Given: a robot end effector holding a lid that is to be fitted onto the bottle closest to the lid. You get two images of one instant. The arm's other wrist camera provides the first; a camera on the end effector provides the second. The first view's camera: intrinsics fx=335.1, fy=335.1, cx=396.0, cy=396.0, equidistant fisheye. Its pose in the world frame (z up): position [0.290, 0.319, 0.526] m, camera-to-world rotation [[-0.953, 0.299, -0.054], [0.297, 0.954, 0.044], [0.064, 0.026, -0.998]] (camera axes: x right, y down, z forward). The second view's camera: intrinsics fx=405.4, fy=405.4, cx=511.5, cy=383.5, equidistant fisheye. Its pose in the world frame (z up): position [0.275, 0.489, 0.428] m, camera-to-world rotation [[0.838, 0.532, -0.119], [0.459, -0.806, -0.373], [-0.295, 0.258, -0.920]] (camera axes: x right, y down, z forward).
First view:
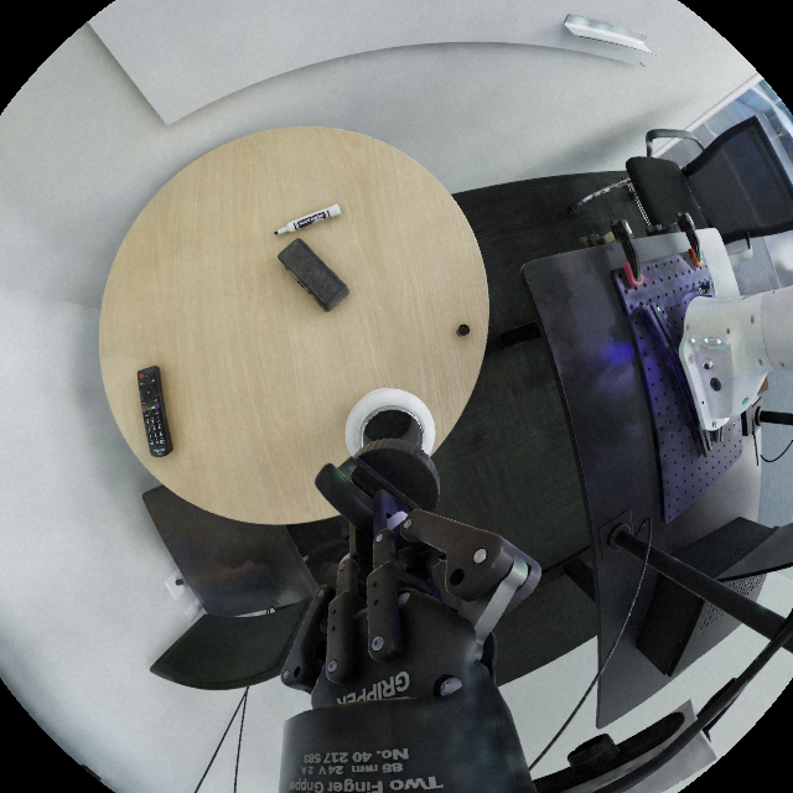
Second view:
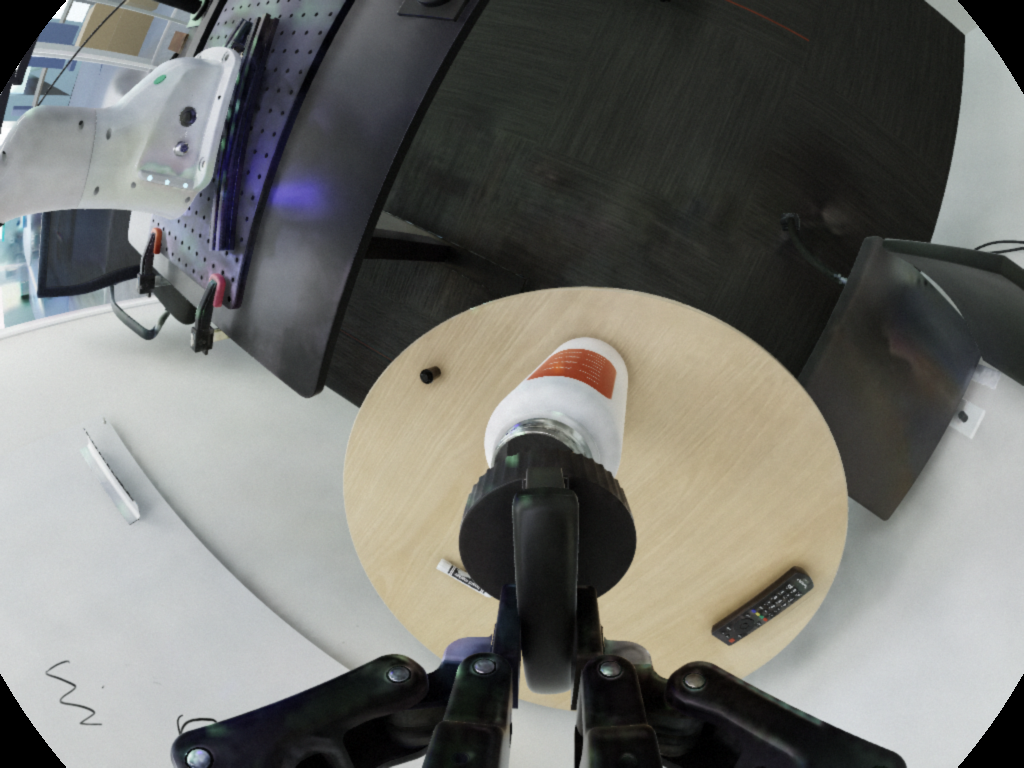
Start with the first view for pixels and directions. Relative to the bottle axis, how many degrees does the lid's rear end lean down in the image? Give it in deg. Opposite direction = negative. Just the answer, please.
+9.5

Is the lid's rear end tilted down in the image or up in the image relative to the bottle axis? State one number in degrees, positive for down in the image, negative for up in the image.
+9.5

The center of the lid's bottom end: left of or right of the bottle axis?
left

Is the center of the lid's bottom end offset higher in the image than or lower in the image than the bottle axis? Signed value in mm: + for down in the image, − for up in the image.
+22.3

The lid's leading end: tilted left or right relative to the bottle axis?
right

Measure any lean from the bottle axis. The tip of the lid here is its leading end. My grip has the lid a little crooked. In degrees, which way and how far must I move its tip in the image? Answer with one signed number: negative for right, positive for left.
9.3°

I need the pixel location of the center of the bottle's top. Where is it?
(392, 439)

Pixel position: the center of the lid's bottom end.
(392, 482)

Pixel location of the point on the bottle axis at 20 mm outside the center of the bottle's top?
(393, 443)

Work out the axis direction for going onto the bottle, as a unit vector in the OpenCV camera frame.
[-0.06, -0.03, 1.00]

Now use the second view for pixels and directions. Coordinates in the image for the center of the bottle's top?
(537, 477)

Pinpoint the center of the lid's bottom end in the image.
(546, 520)

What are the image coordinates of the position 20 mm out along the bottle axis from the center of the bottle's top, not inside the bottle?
(528, 494)

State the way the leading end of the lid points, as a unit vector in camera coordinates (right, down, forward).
[0.07, -0.27, 0.96]

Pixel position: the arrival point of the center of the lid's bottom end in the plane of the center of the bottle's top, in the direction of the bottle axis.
(570, 460)

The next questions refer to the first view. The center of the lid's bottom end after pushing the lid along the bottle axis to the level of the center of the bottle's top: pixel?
(388, 463)

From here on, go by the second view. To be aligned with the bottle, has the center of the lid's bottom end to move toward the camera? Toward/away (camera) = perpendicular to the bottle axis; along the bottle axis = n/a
no

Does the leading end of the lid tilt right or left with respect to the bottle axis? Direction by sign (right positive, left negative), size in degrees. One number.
-12.6

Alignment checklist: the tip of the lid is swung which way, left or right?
left
